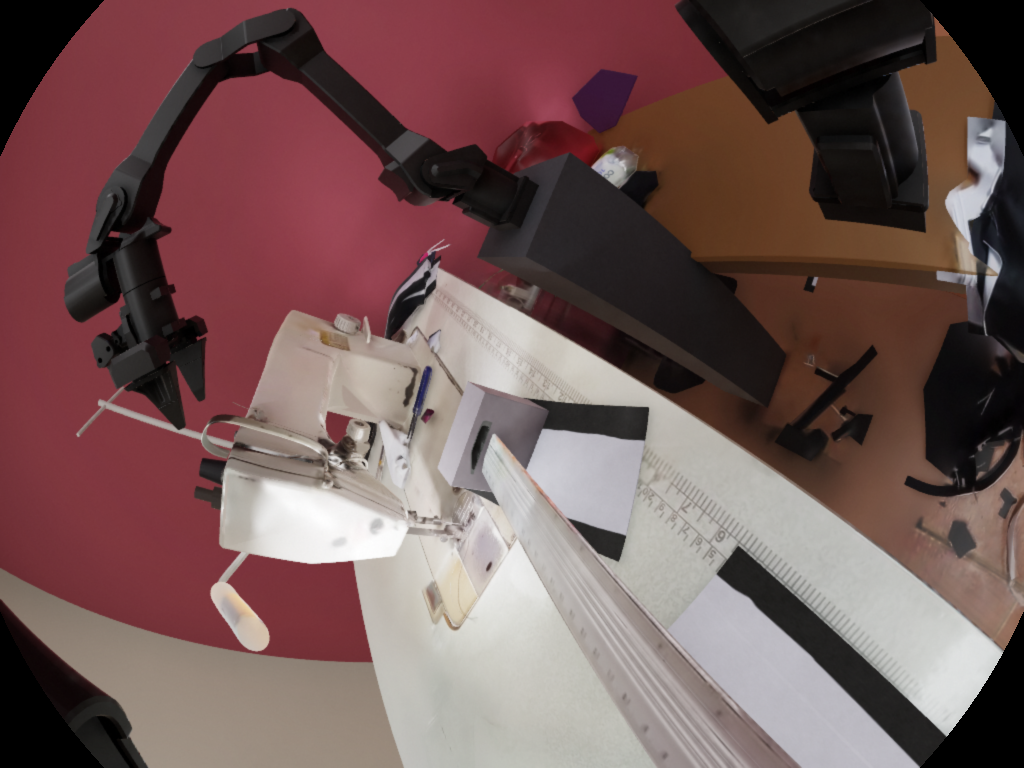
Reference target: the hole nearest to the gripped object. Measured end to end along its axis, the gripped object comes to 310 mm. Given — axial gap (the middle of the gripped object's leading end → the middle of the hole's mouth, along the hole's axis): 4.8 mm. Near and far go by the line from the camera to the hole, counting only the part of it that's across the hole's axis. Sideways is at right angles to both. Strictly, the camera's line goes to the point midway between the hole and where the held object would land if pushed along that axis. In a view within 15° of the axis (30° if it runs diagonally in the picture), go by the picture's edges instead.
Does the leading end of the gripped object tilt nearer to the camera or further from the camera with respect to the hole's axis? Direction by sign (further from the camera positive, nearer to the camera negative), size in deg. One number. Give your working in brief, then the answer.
If it were straight, the gripped object would be seen about 35° from end-on
It's seen about 21° from end-on
Its back end leans 35 - 21 = 14° nearer to the camera, so its leading end points further from the camera
=> +14

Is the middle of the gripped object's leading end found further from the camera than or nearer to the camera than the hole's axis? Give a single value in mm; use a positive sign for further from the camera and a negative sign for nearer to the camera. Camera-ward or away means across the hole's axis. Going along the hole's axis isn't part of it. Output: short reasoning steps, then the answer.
Leading end at [487, 452], hole at [477, 447]
Gap along the axis ≈ 4.8 mm
Pushed straight in, it lands at [484, 449]
Its miss has a component of 6.6 px further from the camera
Scale that way ≈ 1.17 px/mm
Offset = 6.6 / 1.17 = 5.6 mm
=> +5.6

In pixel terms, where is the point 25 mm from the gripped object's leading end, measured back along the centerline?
[495, 464]

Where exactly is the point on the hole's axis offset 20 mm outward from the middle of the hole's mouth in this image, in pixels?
[489, 459]

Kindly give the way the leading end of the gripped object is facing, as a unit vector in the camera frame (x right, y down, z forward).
[-0.25, -0.14, 0.96]

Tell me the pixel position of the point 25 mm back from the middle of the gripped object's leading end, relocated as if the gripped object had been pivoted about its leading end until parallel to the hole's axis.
[503, 467]
